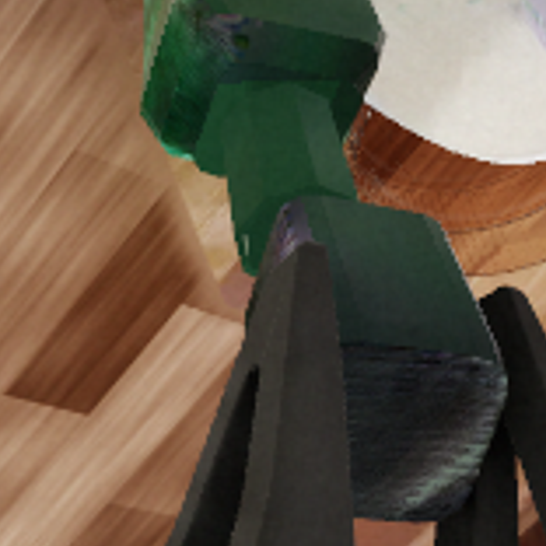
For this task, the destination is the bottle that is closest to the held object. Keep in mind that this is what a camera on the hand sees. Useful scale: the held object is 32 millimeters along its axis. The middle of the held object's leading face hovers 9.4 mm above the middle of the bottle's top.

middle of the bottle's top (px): (301, 237)
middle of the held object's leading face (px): (346, 281)
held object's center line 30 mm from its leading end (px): (387, 423)
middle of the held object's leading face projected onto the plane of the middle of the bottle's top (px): (335, 238)

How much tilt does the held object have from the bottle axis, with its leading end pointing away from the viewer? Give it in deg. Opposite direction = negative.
13.1

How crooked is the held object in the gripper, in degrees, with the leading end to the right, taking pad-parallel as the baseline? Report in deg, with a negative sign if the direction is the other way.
2.2

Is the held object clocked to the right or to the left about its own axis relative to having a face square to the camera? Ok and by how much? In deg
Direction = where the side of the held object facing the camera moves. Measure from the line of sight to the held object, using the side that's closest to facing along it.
right, 31.5°

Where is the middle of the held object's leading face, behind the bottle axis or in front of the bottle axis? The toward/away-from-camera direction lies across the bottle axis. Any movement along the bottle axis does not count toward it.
behind

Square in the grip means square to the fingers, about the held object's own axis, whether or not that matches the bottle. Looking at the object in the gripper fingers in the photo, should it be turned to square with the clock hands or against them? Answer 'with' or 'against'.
with

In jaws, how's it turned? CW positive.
-4.7°
